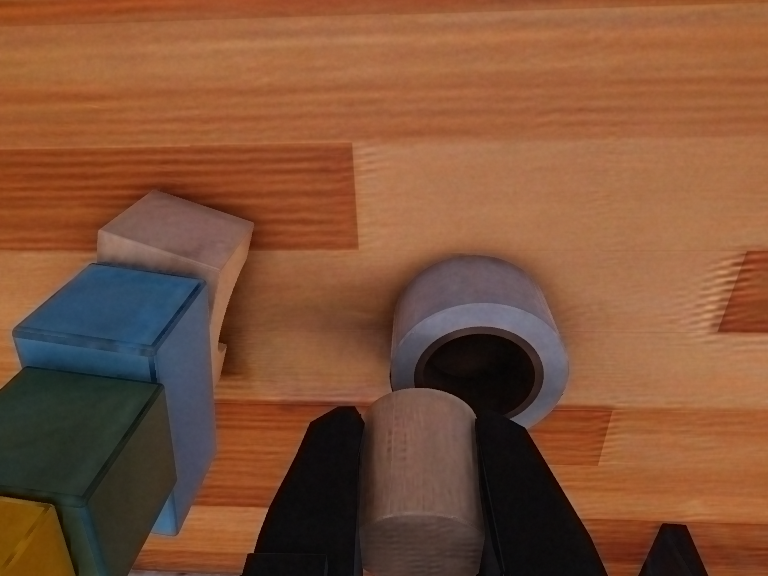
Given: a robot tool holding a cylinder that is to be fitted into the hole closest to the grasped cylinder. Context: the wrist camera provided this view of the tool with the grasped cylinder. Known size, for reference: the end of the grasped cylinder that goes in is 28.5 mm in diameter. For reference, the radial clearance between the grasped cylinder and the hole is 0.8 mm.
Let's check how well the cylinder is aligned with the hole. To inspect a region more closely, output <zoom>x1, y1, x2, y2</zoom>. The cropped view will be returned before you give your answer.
<zoom>280, 226, 630, 576</zoom>
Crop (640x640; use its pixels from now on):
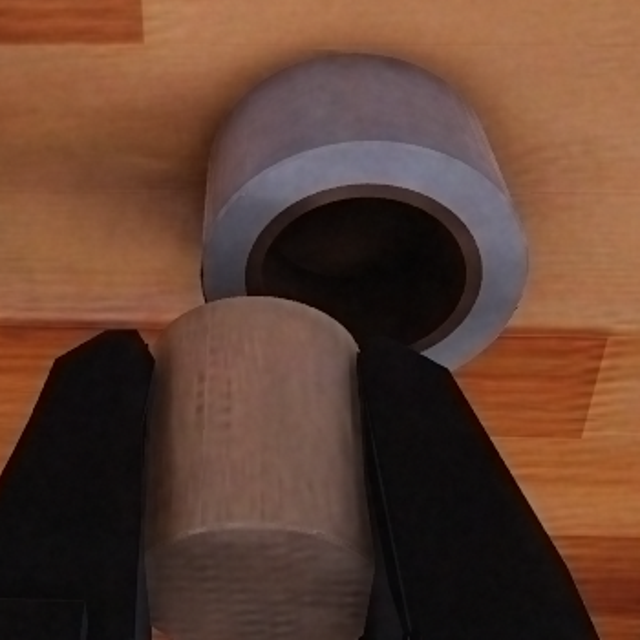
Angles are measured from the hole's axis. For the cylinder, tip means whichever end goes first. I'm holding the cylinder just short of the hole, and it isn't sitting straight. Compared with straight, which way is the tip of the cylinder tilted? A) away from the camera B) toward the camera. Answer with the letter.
B
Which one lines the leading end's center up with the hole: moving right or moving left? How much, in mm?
15.8 mm right
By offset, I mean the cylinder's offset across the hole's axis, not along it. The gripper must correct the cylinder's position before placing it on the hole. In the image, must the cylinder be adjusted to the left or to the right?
To the right
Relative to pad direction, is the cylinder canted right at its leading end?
Yes
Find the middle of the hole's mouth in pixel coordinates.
(362, 280)
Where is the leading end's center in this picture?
(254, 365)
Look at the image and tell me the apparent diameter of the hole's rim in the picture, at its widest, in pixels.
206
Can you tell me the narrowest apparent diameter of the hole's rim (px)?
157
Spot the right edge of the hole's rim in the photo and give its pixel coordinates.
(466, 274)
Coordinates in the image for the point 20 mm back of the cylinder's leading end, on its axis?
(255, 504)
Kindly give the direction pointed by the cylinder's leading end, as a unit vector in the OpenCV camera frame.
[0.05, -0.59, 0.81]
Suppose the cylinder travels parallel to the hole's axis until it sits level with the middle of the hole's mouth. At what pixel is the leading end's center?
(254, 280)
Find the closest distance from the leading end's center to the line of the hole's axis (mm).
15.8
